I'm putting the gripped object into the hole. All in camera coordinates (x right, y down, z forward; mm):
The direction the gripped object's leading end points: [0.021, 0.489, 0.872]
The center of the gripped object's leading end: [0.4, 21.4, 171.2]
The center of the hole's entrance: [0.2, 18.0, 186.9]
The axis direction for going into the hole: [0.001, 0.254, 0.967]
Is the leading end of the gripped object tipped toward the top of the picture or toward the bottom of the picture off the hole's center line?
down
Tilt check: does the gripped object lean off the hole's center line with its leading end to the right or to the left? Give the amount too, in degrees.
right, 1°
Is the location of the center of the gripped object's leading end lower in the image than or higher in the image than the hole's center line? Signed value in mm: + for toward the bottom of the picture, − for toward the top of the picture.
7
